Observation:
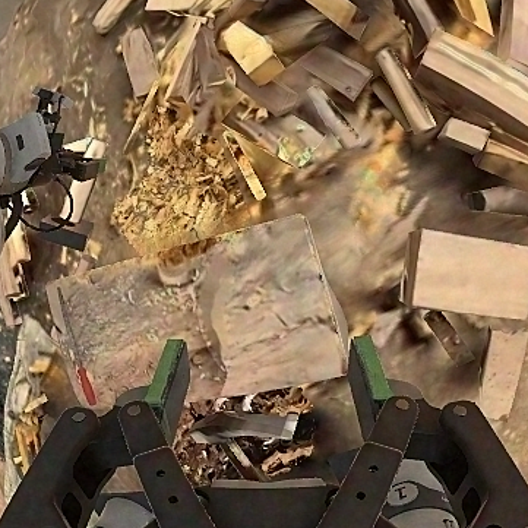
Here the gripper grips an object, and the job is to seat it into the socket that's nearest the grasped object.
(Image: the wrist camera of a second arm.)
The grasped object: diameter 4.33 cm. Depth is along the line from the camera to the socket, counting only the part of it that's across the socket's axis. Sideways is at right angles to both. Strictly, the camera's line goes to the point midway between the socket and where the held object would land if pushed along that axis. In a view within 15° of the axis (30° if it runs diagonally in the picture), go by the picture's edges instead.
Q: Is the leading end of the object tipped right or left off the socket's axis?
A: Left

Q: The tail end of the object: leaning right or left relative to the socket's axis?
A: Right
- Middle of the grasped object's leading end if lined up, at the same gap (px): (64, 216)
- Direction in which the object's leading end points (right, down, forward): [-0.38, 0.92, -0.01]
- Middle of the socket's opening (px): (63, 222)

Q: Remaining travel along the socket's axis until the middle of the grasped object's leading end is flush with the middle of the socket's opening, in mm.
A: Hard to tell at this size: probably 0 to 38 mm. A closer look would settle it.
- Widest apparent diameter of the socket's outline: 26 px
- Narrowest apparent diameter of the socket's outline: 6 px
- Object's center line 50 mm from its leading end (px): (79, 193)

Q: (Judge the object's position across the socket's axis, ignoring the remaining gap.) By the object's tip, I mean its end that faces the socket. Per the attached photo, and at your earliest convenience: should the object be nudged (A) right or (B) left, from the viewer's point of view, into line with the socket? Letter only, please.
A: B

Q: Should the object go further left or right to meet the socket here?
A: left
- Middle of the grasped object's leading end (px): (69, 219)
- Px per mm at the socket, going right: 0.5
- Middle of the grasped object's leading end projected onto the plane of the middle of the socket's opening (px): (68, 224)
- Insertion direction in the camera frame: [-0.34, 0.94, 0.08]
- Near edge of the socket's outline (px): (62, 225)
